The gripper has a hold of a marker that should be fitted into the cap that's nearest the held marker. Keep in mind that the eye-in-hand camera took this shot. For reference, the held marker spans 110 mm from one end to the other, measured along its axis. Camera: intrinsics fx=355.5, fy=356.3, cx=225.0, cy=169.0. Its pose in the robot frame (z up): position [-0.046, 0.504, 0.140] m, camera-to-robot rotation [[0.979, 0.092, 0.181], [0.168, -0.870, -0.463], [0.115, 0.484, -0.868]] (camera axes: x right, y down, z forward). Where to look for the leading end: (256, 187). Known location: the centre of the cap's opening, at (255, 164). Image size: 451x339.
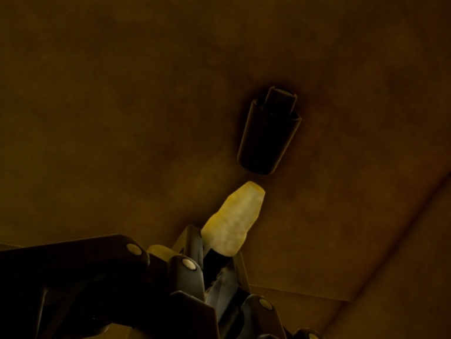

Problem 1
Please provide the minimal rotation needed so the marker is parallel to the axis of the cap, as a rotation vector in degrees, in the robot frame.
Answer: [7, -1, 16]

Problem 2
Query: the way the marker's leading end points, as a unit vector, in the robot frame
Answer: [0.40, 0.91, -0.11]

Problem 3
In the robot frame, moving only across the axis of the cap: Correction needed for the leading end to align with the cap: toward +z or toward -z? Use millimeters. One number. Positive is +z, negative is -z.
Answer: -3.9

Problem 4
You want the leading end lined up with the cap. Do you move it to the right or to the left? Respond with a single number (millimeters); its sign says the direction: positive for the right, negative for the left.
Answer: -3.8

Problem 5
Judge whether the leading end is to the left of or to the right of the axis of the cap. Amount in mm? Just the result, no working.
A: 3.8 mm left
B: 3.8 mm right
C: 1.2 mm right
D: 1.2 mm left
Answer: B

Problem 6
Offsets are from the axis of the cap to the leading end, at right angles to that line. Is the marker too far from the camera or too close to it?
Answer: Too close to the camera, by 2.7 mm.

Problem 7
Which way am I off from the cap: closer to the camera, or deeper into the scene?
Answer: Closer to the camera.

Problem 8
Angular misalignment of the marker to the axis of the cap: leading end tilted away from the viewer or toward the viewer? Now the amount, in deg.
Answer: away, 13 degrees

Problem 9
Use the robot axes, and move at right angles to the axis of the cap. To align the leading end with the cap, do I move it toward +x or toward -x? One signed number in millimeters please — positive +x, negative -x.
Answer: -2.5

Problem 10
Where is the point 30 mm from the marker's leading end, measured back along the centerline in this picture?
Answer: (216, 244)

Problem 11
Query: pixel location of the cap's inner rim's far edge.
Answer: (258, 157)

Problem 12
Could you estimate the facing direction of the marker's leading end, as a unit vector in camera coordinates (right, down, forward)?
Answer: [0.53, -0.81, -0.25]

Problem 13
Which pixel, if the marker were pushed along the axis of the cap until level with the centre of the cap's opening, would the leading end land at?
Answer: (263, 170)
